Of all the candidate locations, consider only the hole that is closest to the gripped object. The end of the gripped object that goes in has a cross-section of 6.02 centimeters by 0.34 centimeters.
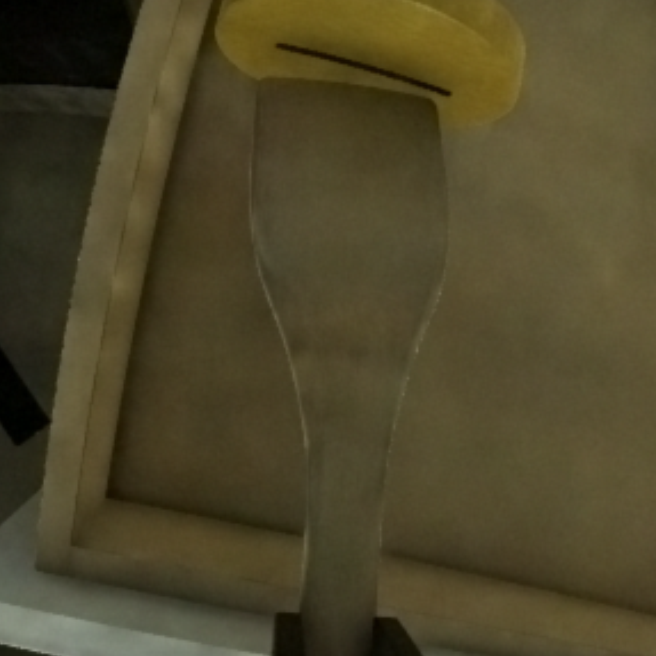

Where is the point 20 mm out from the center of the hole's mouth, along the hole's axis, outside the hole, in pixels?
[354, 115]
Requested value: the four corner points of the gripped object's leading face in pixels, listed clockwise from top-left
[266, 73], [429, 95], [427, 100], [265, 78]
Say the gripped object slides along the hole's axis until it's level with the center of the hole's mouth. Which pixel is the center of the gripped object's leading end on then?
[354, 61]
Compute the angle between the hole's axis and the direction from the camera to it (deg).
64°
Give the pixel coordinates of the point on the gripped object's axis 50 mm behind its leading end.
[351, 205]
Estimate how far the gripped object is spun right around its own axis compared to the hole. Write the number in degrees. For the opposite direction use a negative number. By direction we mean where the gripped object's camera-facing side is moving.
-2
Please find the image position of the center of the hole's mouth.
[365, 67]
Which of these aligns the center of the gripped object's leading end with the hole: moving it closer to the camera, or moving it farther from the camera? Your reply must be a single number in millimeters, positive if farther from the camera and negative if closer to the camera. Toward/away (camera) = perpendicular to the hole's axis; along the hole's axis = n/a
2.7
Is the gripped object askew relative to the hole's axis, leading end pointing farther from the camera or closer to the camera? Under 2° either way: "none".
farther
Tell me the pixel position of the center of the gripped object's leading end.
[348, 84]
